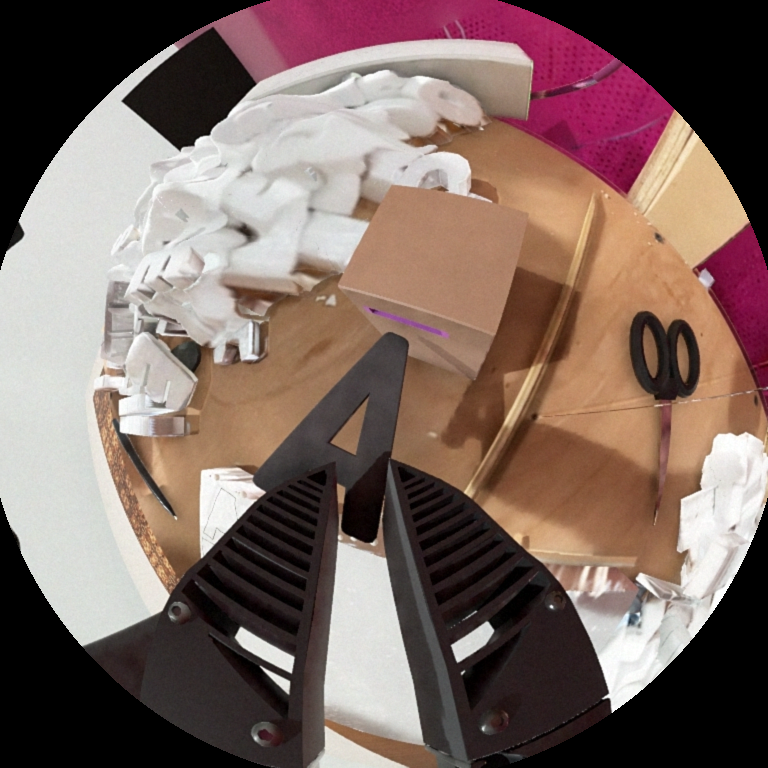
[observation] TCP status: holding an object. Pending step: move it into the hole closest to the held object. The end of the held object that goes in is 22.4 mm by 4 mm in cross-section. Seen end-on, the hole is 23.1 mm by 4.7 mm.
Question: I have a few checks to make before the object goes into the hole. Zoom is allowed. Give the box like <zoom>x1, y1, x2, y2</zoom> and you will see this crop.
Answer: <zoom>260, 240, 530, 510</zoom>
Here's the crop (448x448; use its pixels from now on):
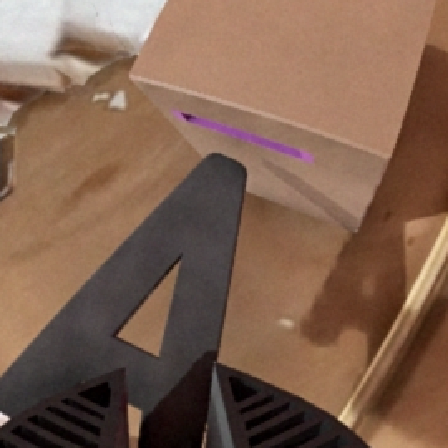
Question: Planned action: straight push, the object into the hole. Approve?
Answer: Not yet. Tilt the object's rear end 4° right and 14° farther from the camera, pivoting on its leading end. Turn it 15° counterclockwise, as seen from its rear end. Shift the object 4.7 mm closer to the camera. Then guide it straight in.
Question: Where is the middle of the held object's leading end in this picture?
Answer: [229, 161]
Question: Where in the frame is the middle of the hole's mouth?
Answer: [240, 134]
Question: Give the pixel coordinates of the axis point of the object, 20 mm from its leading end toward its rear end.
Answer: [181, 256]
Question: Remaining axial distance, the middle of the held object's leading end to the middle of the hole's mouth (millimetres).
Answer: 4.3 mm
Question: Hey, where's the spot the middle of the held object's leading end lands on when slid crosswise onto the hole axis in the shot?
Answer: [230, 156]
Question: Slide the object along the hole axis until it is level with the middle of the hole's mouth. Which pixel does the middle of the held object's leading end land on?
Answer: [238, 140]
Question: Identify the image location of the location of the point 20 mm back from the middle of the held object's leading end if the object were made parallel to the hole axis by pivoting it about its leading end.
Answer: [187, 261]
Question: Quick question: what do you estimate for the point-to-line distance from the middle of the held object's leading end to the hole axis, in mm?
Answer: 4.7
